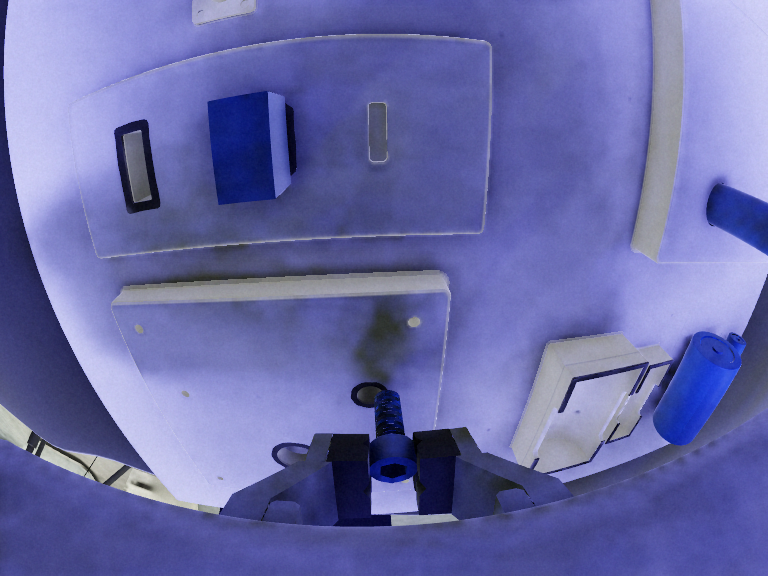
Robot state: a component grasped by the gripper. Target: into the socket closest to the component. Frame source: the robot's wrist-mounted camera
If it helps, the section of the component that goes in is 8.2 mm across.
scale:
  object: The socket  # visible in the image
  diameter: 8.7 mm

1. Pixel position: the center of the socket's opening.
(370, 395)

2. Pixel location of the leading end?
(386, 397)

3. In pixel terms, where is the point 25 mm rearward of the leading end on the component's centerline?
(392, 461)

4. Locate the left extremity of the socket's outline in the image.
(356, 396)

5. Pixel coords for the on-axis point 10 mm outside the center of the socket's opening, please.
(371, 418)

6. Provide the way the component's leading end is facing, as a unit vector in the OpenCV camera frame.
[-0.05, -0.43, 0.90]

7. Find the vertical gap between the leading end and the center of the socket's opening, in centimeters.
0.48 cm

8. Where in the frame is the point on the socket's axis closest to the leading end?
(370, 406)

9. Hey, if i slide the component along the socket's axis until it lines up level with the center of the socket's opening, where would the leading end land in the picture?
(385, 387)

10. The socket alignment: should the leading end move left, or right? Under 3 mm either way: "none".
Left

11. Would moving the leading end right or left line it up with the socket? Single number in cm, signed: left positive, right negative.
0.54

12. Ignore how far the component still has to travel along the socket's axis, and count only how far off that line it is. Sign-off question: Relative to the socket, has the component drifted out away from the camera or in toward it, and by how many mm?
In toward the camera, 3.4 mm

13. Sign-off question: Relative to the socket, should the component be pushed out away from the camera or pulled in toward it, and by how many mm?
Out away from the camera, 3.4 mm

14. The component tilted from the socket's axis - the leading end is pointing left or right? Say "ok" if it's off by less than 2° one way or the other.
ok

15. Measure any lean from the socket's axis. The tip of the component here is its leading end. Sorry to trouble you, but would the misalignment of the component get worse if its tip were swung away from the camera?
Yes

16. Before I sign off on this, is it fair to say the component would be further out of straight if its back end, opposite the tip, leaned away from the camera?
No

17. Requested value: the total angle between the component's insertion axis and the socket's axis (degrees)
2°
